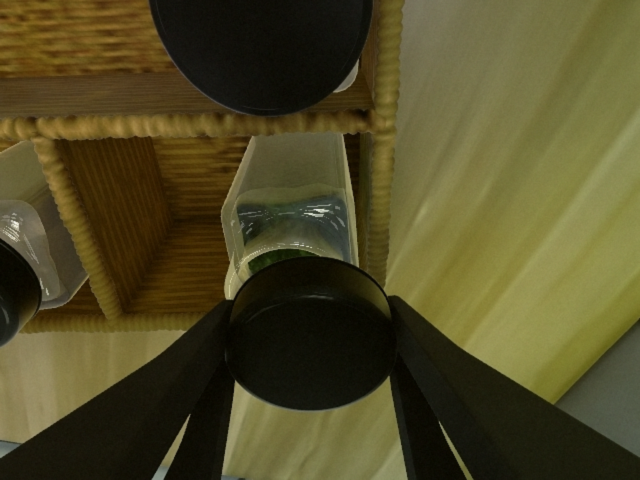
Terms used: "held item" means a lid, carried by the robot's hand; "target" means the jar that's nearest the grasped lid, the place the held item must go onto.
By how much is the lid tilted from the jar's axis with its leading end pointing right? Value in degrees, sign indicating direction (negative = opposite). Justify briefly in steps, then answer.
Leading end at [311, 321]
10 mm back along its center line: [311, 349]
If it were straight, that would be at [310, 349]
The difference has a component of 0.9 px right
At about 3.99 px/mm, that's 0.9 / 3.99 = 0.2 mm
Its tail end leans asin(0.2 / 10) = 1° that way, so its leading end points left
Answer: -1
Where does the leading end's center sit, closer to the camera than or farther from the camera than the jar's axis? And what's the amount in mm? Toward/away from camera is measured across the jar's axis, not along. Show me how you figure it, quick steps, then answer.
Leading end at [311, 321], jar at [289, 296]
Gap along the axis ≈ 7.7 mm
Pushed straight on, it lands at [311, 302]
Its miss has a component of 4.5 px farther from the camera
Scale that way ≈ 2.66 px/mm
Offset = 4.5 / 2.66 = 1.7 mm
Answer: farther, 1.7 mm
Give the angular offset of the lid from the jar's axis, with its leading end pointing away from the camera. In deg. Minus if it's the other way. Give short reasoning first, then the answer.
If it were straight, the lid would be seen about 44° from end-on
It's seen about 43° from end-on
Its tail end leans 44 - 43 = 1° closer to the camera, so its leading end points farther from the camera
Answer: 1
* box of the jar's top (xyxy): [223, 241, 355, 342]
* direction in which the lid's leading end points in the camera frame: [-0.02, -0.52, 0.85]
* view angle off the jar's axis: 41°
